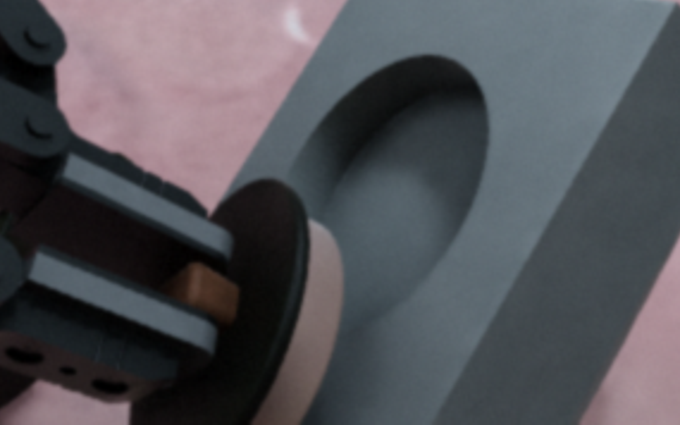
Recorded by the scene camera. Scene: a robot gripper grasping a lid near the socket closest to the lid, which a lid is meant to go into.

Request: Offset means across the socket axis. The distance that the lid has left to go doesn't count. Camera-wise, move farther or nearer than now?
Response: Farther

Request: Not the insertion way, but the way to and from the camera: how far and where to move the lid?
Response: 5 mm farther from the camera
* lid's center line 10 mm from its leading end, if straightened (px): [229, 325]
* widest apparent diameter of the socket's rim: 307 px
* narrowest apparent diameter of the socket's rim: 178 px

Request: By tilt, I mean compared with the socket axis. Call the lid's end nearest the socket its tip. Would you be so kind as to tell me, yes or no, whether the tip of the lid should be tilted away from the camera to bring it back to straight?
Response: Yes
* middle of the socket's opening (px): [369, 185]
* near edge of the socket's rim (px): [463, 223]
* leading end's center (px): [267, 344]
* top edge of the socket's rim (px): [439, 55]
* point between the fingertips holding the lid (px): [167, 299]
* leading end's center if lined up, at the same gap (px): [346, 170]
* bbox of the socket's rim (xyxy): [267, 54, 488, 333]

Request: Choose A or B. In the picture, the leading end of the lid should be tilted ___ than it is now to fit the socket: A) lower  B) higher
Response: A
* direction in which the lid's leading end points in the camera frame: [0.80, 0.46, 0.39]
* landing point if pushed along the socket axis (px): [293, 357]
